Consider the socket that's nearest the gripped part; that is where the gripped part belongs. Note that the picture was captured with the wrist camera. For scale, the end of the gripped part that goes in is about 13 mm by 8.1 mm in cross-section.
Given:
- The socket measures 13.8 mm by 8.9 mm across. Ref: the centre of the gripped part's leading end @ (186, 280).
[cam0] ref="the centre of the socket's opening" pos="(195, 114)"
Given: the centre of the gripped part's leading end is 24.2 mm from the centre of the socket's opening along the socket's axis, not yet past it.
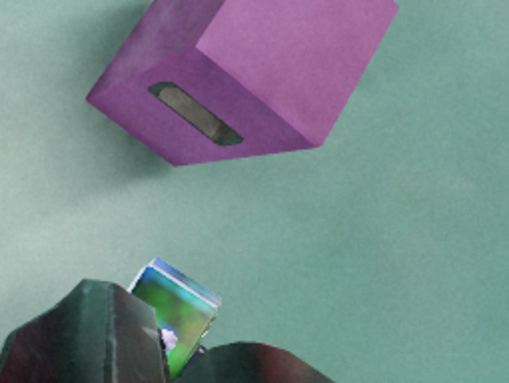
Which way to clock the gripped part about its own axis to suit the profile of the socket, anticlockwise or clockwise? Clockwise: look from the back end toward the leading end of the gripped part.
Clockwise

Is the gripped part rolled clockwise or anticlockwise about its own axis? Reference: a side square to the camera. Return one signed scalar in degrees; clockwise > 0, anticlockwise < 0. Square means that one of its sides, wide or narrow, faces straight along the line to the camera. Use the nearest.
+5.0

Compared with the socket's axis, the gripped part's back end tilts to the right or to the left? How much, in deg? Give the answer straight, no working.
0.7 degrees left

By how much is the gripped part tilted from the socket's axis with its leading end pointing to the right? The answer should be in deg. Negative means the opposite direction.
+0.7

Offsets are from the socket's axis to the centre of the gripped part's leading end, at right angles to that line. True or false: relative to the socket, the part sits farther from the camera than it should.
False

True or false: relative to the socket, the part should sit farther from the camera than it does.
True
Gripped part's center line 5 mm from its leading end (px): (168, 308)
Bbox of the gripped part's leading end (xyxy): [148, 254, 226, 304]
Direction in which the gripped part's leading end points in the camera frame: [0.54, -0.83, 0.15]
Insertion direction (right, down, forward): [0.53, -0.83, 0.15]
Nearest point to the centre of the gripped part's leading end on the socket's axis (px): (115, 239)
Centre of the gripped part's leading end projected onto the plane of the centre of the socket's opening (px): (265, 149)
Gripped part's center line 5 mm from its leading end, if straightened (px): (168, 308)
